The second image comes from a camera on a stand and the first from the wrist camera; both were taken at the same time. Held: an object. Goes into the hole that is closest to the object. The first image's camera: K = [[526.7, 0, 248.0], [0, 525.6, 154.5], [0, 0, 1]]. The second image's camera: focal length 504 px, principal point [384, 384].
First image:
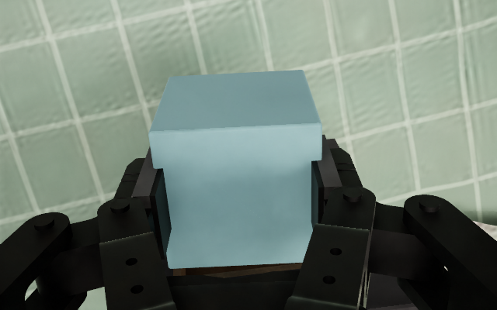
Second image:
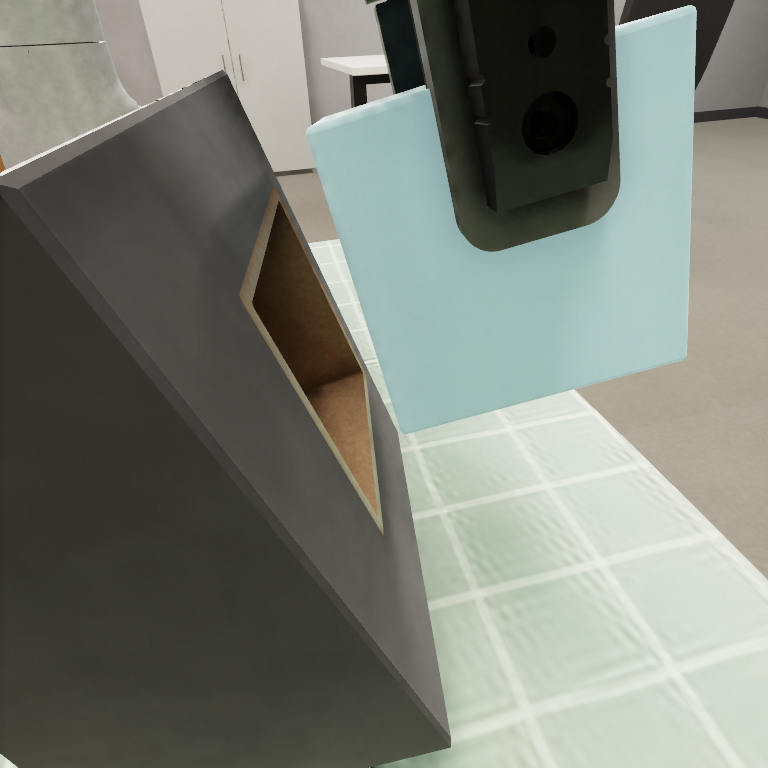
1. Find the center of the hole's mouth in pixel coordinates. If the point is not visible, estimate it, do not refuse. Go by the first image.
[242, 224]
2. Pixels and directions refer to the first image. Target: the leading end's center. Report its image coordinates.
[243, 222]
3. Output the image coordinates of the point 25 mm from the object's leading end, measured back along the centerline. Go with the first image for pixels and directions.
[240, 164]
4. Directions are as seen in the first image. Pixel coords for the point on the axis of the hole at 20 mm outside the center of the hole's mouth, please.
[240, 185]
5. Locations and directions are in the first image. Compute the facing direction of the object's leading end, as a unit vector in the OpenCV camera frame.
[0.05, 0.89, 0.46]
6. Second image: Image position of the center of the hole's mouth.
[325, 349]
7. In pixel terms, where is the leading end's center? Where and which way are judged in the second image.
[357, 262]
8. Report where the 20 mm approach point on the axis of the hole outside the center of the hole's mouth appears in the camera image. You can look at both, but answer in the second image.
[412, 317]
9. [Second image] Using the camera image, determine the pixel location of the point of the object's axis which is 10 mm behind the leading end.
[405, 247]
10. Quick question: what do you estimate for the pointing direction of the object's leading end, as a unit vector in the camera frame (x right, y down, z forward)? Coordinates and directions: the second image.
[-0.96, 0.27, 0.07]
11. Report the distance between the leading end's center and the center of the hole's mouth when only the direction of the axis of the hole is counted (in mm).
13.7
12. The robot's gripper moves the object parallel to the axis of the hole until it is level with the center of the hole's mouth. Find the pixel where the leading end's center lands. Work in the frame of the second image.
[294, 286]
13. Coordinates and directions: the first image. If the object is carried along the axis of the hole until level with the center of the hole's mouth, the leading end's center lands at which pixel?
[245, 249]
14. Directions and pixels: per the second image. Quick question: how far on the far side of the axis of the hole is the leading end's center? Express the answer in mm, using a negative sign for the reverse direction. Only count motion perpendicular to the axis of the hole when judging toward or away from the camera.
-5.8
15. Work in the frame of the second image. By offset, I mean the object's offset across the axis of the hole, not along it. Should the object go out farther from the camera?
Yes
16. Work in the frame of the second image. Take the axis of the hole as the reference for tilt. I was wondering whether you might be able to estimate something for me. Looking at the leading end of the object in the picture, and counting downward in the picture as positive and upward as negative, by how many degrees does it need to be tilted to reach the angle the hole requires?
+4°
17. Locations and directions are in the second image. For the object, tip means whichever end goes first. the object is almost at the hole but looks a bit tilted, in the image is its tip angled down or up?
its tip is angled up.
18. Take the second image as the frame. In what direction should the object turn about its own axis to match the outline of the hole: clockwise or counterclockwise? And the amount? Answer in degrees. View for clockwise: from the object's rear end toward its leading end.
7 degrees counterclockwise
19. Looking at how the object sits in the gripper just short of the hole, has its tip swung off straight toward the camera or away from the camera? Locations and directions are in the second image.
Its tip has swung 3° toward the camera.
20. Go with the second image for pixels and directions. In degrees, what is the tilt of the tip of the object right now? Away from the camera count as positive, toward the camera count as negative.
-3°
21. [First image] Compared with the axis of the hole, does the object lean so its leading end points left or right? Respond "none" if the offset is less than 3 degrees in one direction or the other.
none
